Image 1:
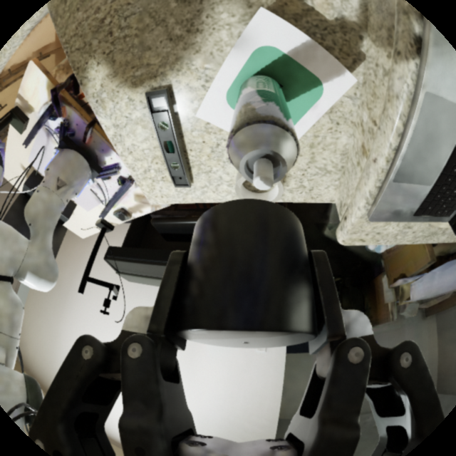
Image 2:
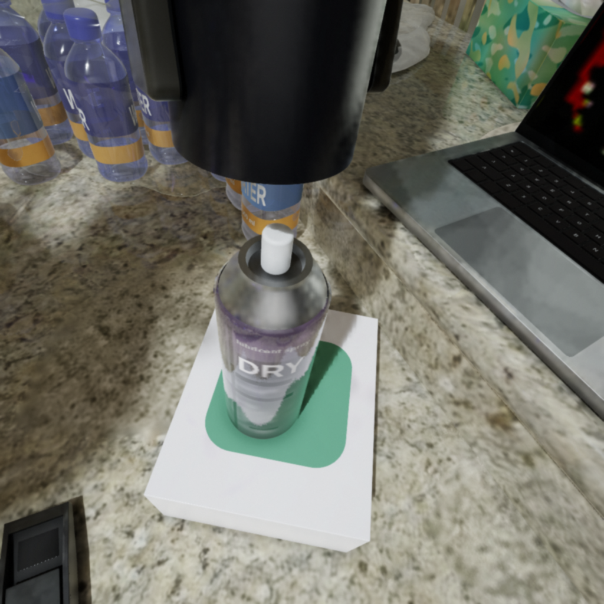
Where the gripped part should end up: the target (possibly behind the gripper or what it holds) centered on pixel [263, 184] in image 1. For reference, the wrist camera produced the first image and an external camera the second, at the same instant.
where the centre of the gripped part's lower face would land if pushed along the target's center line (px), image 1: (251, 184)
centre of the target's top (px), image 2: (278, 232)
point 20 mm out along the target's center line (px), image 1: (263, 211)
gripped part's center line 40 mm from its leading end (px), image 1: (247, 325)
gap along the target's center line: 36.5 mm
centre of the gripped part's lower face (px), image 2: (265, 141)
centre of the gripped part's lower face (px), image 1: (248, 239)
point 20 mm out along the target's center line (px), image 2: (282, 186)
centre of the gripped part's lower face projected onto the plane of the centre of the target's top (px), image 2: (261, 236)
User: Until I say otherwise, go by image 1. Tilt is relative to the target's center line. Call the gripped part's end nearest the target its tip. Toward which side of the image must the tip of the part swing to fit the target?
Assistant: Right
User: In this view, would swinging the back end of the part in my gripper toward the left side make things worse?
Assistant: No
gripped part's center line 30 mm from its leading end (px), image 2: (272, 13)
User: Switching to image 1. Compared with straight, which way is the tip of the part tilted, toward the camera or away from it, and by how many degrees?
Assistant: Away from the camera, 6°
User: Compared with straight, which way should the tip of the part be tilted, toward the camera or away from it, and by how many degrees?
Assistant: Toward the camera, 6°
